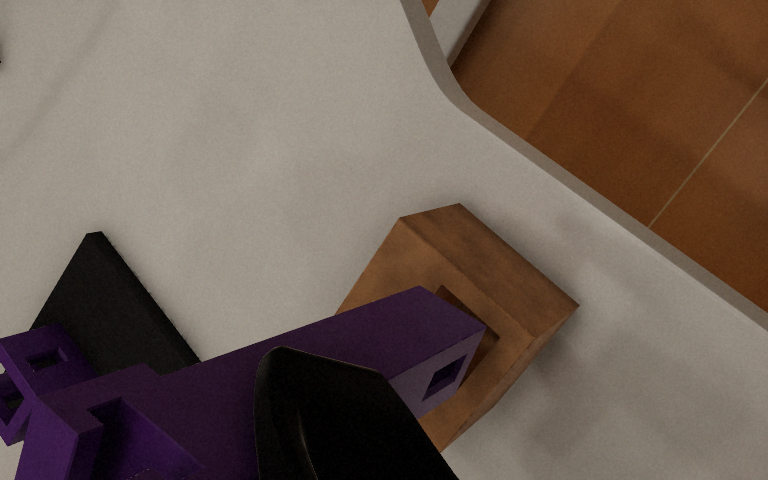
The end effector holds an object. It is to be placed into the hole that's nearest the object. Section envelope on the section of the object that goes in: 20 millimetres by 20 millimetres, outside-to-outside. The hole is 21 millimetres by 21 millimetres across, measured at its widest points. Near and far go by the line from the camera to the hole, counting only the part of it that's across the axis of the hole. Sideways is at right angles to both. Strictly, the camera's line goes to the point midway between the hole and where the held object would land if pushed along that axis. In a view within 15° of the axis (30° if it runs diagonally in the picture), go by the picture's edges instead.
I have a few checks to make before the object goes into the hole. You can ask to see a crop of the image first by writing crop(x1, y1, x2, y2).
crop(340, 180, 580, 420)
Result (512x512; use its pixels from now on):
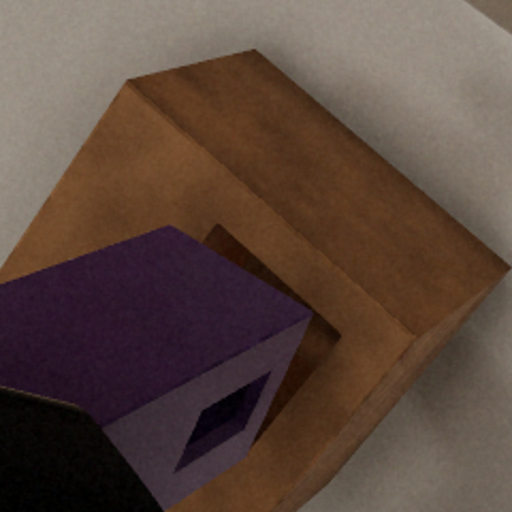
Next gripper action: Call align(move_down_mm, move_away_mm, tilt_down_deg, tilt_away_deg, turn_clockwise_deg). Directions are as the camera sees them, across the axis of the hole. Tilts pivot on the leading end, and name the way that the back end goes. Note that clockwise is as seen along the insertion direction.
align(1.2, 7.3, 2, 0, 12)
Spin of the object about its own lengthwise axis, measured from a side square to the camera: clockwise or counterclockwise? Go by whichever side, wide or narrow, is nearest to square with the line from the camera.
Counterclockwise
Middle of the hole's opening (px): (233, 337)
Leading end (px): (214, 336)
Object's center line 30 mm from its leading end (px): (80, 403)
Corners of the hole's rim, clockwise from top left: (217, 221), (342, 335), (249, 451), (131, 338)
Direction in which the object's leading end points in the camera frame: [0.51, -0.11, 0.85]
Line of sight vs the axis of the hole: 30°
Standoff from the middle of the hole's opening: 16.8 mm
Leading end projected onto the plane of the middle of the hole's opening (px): (272, 303)
